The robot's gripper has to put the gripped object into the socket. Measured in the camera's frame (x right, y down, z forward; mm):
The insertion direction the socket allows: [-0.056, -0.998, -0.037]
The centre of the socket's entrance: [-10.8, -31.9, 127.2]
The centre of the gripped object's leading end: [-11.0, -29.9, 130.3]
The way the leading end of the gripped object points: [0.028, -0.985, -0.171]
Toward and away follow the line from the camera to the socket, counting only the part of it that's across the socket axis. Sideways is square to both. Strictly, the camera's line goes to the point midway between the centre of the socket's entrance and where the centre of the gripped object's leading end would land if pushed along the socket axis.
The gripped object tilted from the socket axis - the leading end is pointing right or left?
Right
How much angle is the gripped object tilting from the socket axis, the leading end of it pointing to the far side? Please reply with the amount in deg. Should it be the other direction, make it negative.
-8
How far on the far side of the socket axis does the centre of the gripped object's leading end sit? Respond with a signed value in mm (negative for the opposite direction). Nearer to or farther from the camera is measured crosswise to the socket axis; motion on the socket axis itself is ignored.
+3.0
